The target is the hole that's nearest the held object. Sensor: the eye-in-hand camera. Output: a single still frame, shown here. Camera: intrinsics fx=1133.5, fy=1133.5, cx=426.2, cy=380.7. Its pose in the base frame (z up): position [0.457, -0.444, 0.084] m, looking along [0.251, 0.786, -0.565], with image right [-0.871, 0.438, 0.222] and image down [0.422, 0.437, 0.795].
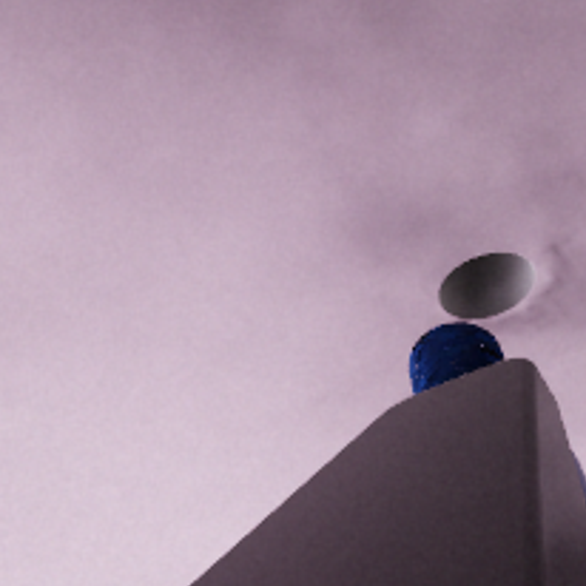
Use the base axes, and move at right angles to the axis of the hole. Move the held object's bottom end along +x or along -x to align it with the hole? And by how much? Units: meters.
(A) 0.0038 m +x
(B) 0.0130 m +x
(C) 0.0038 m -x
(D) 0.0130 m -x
C

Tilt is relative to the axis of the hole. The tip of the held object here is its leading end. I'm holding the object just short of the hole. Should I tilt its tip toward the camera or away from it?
Toward the camera.

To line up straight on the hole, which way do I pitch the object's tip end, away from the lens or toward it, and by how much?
Toward the lens, 26°

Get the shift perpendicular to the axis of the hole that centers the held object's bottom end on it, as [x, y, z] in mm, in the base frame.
[-3.8, 4.3, 0.0]

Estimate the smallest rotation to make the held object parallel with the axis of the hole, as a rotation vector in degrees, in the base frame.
[-25, 7, 0]

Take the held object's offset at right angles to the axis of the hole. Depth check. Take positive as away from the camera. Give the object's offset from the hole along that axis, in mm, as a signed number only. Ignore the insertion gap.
-3.3

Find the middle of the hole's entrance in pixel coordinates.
(487, 287)

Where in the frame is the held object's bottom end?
(454, 361)

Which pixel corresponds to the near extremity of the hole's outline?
(478, 257)

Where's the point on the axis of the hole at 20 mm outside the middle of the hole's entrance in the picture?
(549, 469)

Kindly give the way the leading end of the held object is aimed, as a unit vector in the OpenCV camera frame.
[-0.12, -0.48, 0.87]

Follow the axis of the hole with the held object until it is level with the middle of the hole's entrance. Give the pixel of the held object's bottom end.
(431, 282)
